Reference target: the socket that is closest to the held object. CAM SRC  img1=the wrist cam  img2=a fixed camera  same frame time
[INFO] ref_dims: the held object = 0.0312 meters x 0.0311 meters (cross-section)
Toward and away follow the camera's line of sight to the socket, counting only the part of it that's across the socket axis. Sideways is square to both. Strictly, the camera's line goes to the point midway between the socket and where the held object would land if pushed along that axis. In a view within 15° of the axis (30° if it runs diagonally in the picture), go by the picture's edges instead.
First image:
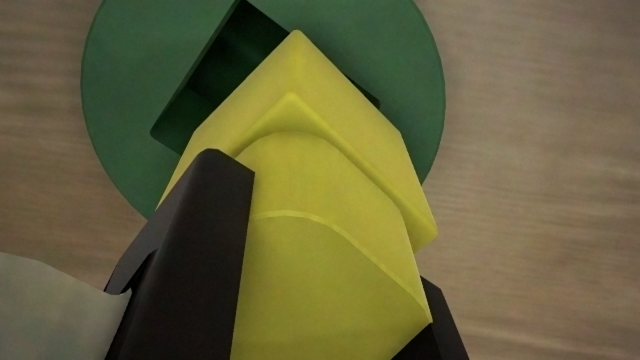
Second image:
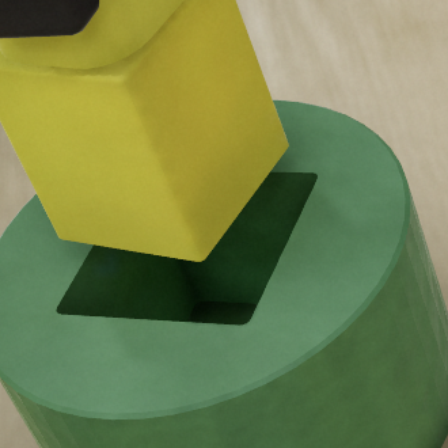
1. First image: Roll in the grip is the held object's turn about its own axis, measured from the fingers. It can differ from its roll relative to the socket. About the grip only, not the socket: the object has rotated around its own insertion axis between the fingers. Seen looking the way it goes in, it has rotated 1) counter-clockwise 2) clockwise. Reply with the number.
2
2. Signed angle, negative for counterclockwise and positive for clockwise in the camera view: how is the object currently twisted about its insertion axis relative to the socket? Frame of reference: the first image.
9°
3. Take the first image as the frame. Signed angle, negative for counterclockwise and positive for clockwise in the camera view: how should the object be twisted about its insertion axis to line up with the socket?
-9°
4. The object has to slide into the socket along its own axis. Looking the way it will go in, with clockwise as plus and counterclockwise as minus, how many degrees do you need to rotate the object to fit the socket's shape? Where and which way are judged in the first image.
-9°
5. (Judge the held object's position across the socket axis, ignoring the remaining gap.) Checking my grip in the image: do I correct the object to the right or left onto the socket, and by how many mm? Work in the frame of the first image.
Left, 7.7 mm
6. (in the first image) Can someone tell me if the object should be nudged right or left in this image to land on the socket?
It should be nudged left.
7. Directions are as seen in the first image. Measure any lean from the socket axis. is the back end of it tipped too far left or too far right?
right
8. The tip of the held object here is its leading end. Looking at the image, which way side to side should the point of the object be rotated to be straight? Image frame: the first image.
Right
